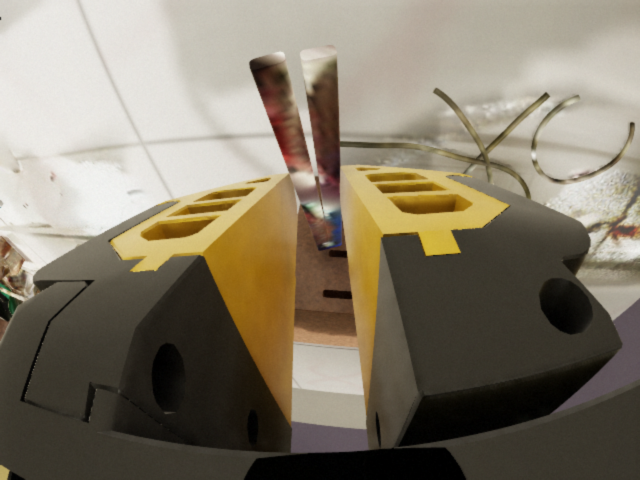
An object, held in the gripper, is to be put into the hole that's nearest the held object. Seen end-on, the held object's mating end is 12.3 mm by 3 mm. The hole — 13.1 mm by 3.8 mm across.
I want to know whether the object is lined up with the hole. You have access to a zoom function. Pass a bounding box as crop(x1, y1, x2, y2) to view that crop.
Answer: crop(250, 180, 400, 330)
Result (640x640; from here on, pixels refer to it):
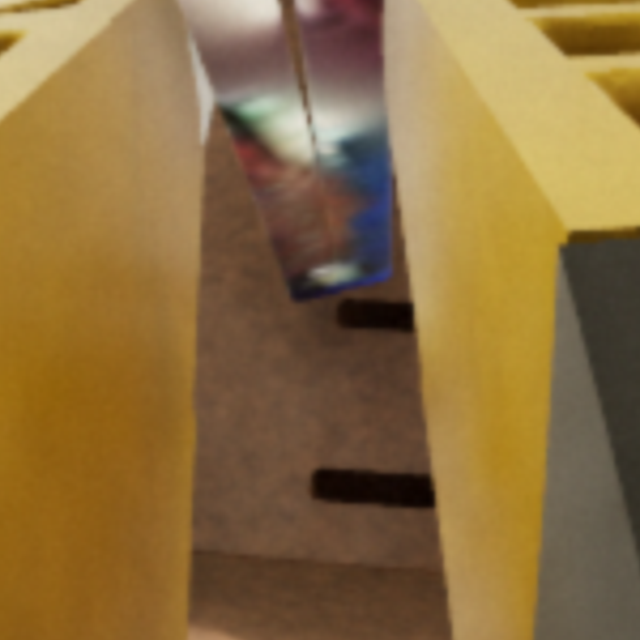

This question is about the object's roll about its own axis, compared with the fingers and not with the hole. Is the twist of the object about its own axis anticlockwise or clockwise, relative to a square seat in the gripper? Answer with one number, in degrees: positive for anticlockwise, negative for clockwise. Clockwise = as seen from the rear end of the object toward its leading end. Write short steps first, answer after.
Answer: Across its leading end, its midline runs from [288, 291] to [391, 266]
Square in the fingers, that would run from [286, 282] to [392, 275]
So it's rolled about 10° anticlockwise
Final answer: 10

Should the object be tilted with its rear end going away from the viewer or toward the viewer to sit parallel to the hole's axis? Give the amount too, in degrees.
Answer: away, 19°

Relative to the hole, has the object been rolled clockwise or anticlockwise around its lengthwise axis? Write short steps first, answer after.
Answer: Across its leading end, its midline runs from [288, 291] to [391, 266]
Matched to the hole, that would run from [287, 274] to [392, 283]
So it's rolled about 19° anticlockwise
Final answer: anticlockwise

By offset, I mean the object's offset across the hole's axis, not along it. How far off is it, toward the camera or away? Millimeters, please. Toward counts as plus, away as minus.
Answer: -2.1 mm

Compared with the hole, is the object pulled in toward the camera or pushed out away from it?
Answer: Pushed out

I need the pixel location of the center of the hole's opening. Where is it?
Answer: [396, 316]

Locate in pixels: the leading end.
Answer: [339, 279]

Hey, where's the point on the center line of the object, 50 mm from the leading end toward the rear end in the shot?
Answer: [299, 72]

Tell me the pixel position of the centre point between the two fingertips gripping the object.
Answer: [294, 52]

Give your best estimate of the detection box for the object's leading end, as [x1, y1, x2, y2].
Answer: [287, 255, 391, 302]

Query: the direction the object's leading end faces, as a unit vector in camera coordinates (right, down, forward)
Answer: [0.08, 0.31, 0.95]

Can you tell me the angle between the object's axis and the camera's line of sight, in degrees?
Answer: 17°

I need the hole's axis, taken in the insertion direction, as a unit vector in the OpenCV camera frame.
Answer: [0.09, 0.61, 0.79]

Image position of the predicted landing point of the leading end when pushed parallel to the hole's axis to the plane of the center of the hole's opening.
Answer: [342, 304]
